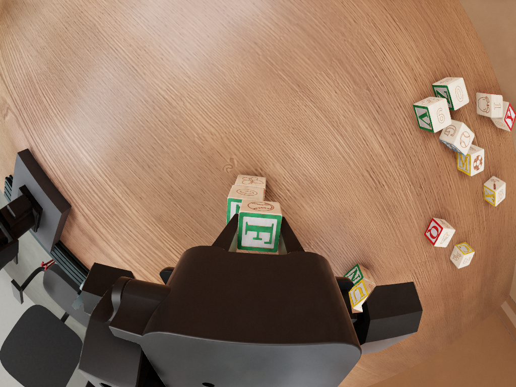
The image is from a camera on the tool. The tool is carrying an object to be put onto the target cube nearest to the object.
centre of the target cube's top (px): (243, 215)
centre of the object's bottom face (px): (259, 217)
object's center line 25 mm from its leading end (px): (258, 230)
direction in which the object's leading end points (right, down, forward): [0.02, -0.27, 0.96]
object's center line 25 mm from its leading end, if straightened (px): (257, 235)
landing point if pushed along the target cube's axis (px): (259, 214)

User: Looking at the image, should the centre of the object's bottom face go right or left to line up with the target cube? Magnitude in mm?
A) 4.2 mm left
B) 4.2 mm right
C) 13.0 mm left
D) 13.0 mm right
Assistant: C

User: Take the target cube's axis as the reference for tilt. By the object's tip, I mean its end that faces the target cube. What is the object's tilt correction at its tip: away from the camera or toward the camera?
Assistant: The tip needs 9° toward the camera.

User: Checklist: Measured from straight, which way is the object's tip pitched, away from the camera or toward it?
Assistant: The tip is pitched 9° away from the camera.

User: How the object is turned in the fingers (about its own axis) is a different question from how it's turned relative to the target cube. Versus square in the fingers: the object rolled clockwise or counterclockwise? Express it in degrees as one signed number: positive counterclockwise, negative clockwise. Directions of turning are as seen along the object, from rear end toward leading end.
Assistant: -1

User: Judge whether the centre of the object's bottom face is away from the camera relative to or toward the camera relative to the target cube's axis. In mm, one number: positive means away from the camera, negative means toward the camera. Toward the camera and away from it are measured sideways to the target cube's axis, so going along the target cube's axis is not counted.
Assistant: -3.0

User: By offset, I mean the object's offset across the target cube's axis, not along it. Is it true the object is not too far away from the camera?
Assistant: Yes
